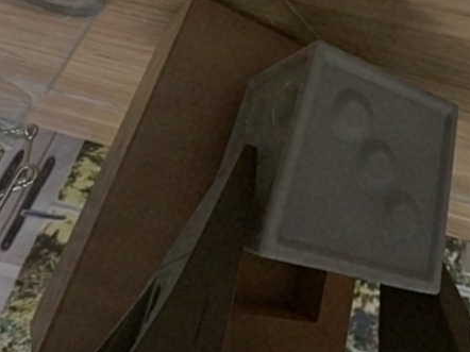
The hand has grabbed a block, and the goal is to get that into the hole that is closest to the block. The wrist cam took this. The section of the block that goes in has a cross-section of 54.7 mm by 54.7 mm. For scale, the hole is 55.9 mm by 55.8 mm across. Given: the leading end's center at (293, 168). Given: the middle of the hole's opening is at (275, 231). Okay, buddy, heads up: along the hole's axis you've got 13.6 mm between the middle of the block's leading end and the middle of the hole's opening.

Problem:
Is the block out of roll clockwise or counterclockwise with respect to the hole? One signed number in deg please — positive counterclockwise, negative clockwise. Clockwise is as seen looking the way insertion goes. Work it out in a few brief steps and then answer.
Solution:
Across its leading end, its midline runs from (272, 246) to (310, 101)
Matched to the hole, that would run from (272, 246) to (310, 101)
So it's rolled about 0°
Answer: 0
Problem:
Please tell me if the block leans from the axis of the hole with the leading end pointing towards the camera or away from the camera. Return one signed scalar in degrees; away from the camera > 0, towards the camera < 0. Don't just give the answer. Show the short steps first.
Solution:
If it were straight, the block would be seen about 30° from end-on
It's seen about 25° from end-on
Its back end leans 30 - 25 = 5° towards the camera, so its leading end points away from the camera
Answer: 5
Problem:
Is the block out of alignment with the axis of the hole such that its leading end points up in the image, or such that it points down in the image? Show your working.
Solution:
Leading end at (293, 168)
50 mm back along its center line: (369, 166)
If it were straight, that would be at (380, 161)
The difference has a component of 6.2 px down in the image
At about 3.66 px/mm, that's 6.2 / 3.66 = 1.7 mm
Its back end leans asin(1.7 / 50) = 2° that way, so its leading end points up in the image
Answer: up
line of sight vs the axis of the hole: 28°
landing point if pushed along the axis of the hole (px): (276, 170)
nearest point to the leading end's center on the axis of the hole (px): (292, 233)
